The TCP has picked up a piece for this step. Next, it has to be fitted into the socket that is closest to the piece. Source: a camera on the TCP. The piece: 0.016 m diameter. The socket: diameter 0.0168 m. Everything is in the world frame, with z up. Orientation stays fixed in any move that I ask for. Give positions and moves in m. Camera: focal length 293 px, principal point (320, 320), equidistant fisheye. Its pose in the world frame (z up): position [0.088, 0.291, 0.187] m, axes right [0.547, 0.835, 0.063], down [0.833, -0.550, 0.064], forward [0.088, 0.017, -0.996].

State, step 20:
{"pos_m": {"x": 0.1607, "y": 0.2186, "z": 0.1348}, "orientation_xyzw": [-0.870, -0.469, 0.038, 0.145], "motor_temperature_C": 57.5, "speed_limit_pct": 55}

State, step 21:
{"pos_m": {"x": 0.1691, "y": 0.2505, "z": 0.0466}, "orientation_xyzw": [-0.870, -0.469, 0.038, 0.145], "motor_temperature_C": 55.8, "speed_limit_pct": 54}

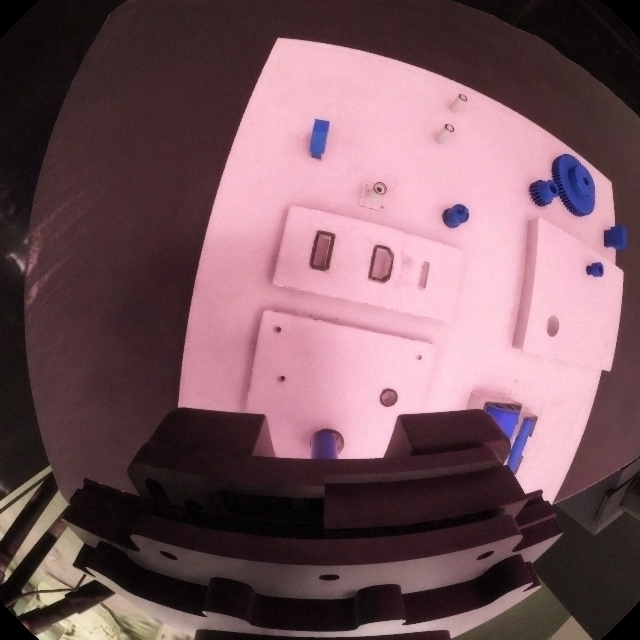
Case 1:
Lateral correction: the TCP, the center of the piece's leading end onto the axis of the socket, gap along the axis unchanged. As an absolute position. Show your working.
Now at {"x": 0.1691, "y": 0.2505, "z": 0.0466}
Move by {"x": 0.0039, "y": 0.0004, "z": 0.0000}
x: 0.1691 + 0.0039 = 0.1730
y: 0.2505 + 0.0004 = 0.2509
z: 0.0466 + 0.0000 = 0.0466
Answer: {"x": 0.1730, "y": 0.2509, "z": 0.0466}

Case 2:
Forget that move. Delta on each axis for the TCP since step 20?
{"x": 0.0084, "y": 0.0319, "z": -0.0882}
